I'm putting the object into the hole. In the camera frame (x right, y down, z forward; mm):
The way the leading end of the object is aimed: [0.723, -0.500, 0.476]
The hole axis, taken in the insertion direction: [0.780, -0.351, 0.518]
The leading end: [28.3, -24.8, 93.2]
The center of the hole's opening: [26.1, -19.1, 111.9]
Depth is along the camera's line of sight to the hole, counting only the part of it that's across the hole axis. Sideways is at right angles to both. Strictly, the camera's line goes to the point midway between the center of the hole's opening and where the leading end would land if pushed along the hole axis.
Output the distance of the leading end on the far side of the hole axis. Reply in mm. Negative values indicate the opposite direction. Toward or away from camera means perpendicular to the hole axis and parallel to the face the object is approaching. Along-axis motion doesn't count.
-18
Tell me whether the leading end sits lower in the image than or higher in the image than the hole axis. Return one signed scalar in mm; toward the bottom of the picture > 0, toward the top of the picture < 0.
-7
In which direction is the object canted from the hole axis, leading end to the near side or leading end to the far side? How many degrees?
1° to the near side
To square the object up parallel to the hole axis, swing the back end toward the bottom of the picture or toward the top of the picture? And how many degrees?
9° up
